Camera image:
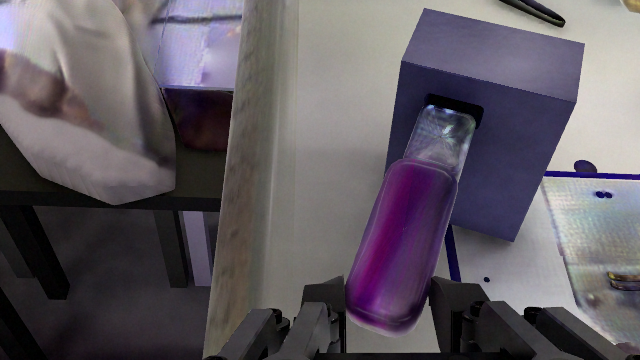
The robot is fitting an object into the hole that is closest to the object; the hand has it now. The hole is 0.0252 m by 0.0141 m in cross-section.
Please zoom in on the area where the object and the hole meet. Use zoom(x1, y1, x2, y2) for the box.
zoom(330, 20, 590, 280)
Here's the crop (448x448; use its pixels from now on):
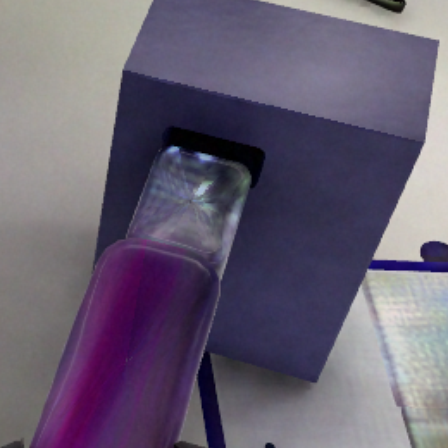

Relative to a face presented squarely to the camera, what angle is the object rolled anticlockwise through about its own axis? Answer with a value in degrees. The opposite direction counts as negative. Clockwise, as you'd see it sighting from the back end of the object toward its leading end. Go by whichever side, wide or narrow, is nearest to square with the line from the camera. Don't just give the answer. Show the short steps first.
Across its leading end, its midline runs from (162, 155) to (248, 177)
Square to the camera, that would run from (162, 153) to (247, 179)
So it's rolled about 4° anticlockwise
Answer: 4

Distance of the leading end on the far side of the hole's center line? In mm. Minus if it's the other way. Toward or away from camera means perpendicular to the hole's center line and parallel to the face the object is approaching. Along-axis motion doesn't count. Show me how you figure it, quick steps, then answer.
Leading end at (204, 166), hole at (210, 158)
Gap along the axis ≈ 1.5 mm
Pushed straight in, it lands at (206, 162)
Its miss has a component of 5.2 px further from the camera
Scale that way ≈ 3.04 px/mm
Offset = 5.2 / 3.04 = 1.7 mm
Answer: 1.7

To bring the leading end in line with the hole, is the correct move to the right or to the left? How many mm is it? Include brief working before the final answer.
Leading end at (204, 166), hole at (210, 158)
Gap along the axis ≈ 1.5 mm
Pushed straight in, it lands at (206, 162)
Its miss has a component of 2.7 px to the left
Scale that way ≈ 4.12 px/mm
Offset = 2.7 / 4.12 = 0.7 mm
Answer: right, 0.7 mm

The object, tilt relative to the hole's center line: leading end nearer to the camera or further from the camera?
nearer

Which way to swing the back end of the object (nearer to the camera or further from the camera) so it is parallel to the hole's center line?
nearer
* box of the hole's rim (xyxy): [156, 124, 267, 191]
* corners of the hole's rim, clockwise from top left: (164, 124), (267, 149), (255, 191), (156, 166)
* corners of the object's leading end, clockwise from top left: (164, 139), (252, 162), (244, 191), (159, 169)
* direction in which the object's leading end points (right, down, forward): [0.35, -0.78, 0.51]
